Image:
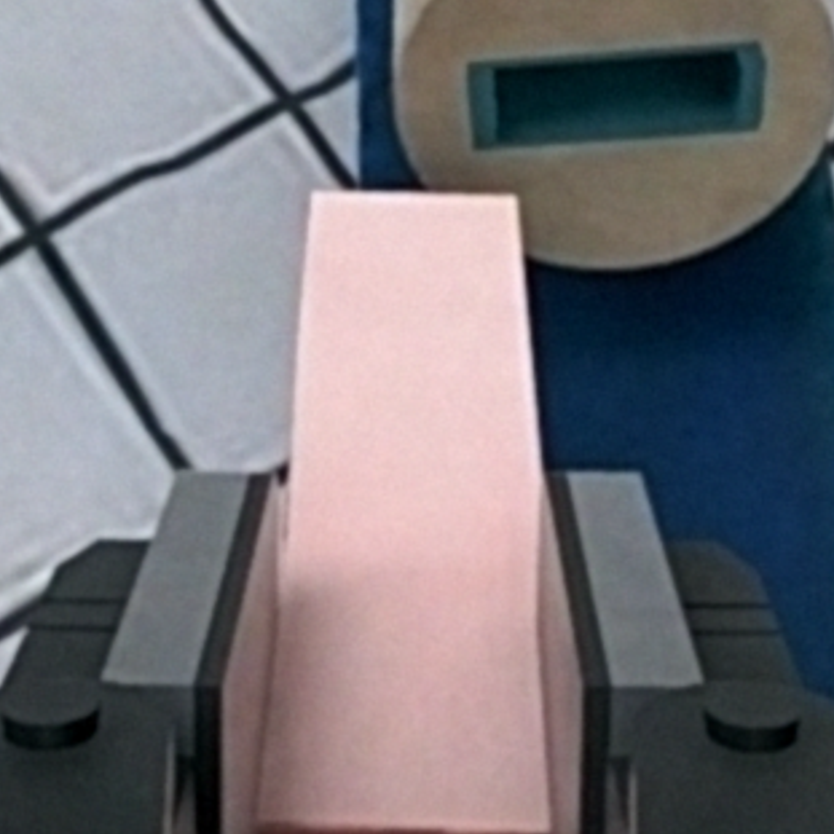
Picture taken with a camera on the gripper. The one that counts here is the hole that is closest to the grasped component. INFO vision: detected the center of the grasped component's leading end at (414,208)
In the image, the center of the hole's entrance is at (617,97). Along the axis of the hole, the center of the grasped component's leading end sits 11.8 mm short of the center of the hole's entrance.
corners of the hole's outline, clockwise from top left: (490,66), (741,49), (741,125), (496,142)
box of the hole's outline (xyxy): [490, 49, 741, 142]
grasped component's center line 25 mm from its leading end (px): (412,381)
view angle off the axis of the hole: 35 deg
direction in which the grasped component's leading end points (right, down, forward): [-0.02, -0.53, 0.85]
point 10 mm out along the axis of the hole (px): (625,158)
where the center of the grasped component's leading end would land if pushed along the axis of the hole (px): (415,134)
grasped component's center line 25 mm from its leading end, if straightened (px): (413,391)
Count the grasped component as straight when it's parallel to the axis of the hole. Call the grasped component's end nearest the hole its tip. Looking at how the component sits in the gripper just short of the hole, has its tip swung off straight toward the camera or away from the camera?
Its tip has swung 3° away from the camera.
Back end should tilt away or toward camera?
away
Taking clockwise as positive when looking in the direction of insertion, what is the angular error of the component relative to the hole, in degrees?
6°
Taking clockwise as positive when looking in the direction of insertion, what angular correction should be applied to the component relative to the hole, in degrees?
-6°
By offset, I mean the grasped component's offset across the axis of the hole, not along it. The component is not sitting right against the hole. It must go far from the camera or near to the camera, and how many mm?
Near to the camera, by 3.1 mm.
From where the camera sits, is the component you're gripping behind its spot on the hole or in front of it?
Behind
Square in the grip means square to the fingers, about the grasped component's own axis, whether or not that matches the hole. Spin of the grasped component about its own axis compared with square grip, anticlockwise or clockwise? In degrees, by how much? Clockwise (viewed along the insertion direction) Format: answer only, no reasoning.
0 deg
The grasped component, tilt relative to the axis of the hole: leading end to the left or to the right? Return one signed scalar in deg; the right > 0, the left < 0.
0
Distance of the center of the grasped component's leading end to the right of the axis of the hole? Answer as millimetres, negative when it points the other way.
-19.7
